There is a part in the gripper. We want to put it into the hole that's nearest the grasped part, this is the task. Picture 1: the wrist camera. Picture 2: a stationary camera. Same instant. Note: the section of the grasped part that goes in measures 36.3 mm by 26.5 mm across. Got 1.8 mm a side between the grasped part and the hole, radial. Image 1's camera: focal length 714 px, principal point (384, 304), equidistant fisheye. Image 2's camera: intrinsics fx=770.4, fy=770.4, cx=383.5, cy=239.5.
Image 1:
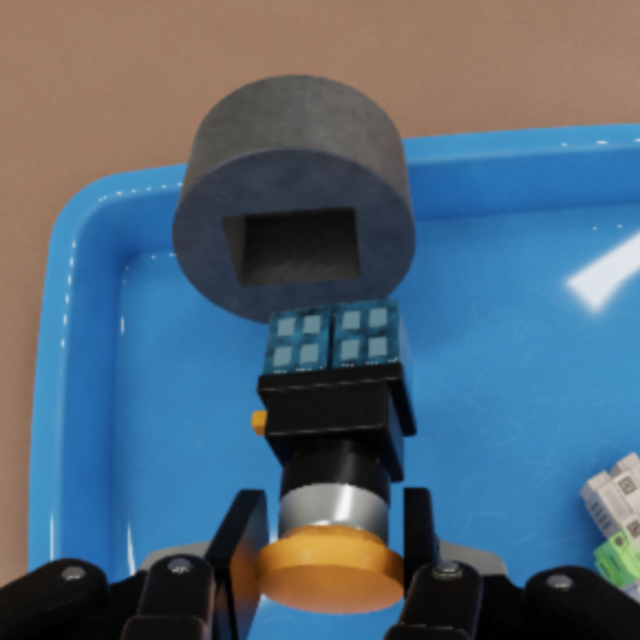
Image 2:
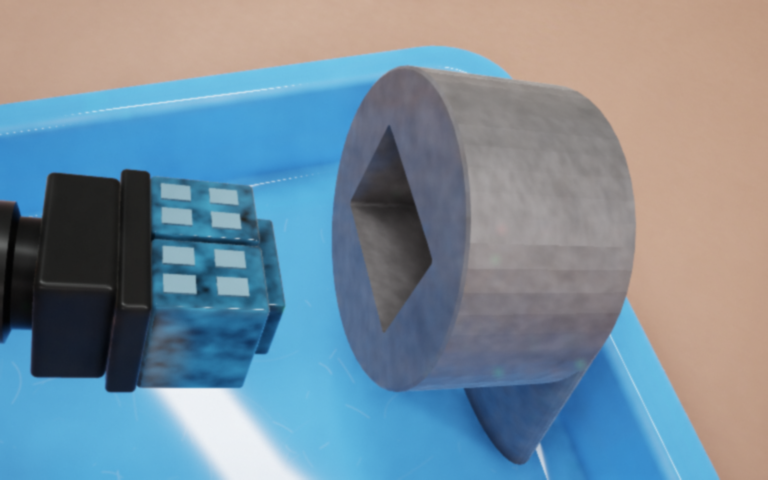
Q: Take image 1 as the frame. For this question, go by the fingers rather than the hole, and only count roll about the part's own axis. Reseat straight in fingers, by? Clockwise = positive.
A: +9°
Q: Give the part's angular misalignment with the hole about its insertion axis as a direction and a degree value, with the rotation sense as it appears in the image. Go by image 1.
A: anticlockwise 7 deg
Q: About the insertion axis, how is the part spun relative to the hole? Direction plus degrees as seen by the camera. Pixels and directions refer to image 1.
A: CCW 7°
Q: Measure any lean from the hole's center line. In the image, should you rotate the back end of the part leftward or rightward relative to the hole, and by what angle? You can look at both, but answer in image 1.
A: Rightward, 4°
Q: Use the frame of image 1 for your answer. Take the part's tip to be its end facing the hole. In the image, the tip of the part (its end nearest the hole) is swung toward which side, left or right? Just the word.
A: right
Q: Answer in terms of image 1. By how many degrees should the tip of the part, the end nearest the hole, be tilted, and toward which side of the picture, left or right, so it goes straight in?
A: 4° to the left
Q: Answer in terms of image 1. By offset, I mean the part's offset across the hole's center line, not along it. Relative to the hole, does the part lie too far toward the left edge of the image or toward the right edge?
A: It lies too far toward the right edge.
